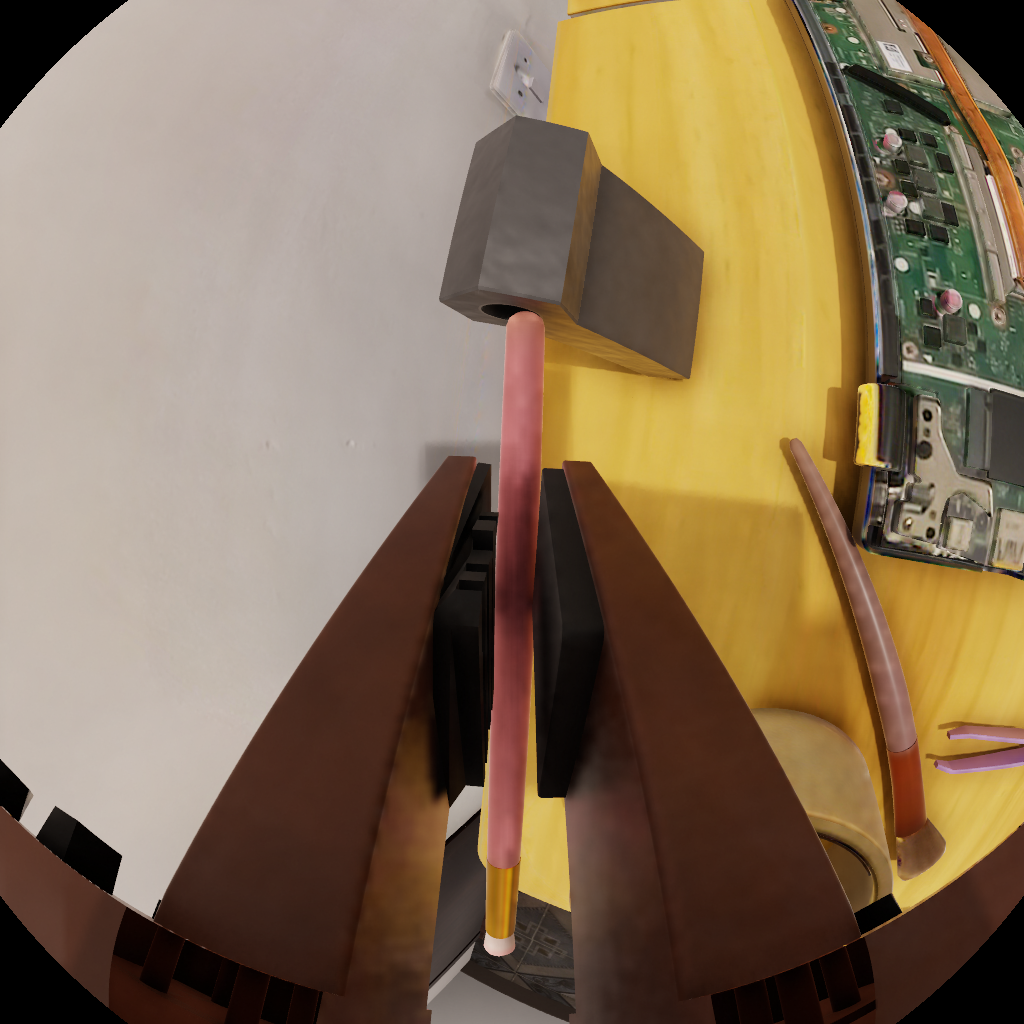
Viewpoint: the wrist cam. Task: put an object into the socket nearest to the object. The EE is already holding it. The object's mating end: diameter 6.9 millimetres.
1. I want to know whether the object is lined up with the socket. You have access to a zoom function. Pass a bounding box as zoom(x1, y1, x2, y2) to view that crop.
zoom(420, 220, 620, 420)
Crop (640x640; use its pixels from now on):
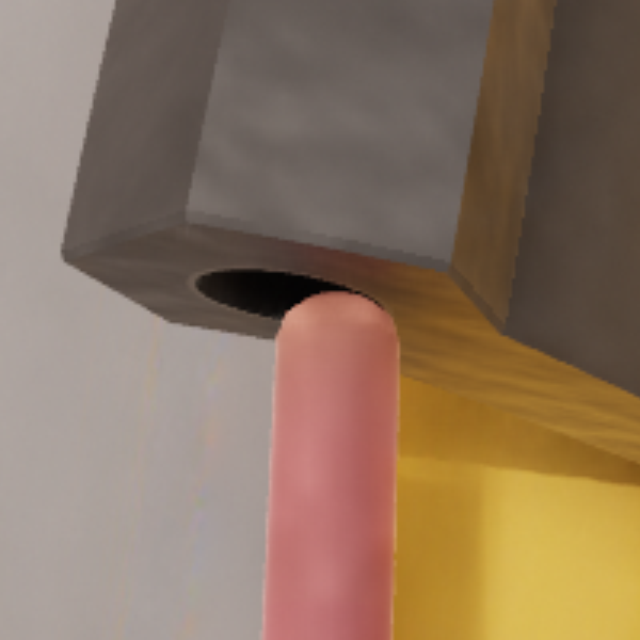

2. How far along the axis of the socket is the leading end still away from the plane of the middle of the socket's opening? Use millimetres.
1.4 mm

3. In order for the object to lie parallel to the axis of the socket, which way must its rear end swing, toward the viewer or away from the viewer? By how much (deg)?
away, 9°

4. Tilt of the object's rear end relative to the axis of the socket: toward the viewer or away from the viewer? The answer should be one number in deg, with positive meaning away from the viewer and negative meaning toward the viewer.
-9

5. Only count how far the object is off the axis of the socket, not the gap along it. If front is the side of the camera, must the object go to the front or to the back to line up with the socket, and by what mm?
To the back, 6.5 mm.

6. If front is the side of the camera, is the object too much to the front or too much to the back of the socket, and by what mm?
Too much to the front, 6.5 mm.

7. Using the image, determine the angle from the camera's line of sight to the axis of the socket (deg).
75°

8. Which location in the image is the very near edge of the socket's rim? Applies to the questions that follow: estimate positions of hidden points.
(293, 273)

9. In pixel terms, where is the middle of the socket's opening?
(290, 299)

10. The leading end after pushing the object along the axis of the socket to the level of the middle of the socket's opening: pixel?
(343, 278)

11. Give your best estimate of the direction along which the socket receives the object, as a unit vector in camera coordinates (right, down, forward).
[0.17, -0.97, -0.18]

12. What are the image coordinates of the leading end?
(339, 301)

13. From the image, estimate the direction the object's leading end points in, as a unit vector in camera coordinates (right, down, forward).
[0.04, -1.00, -0.04]

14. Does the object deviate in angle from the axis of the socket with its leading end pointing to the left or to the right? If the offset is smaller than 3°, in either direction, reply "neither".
left

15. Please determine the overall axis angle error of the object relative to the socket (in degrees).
11°
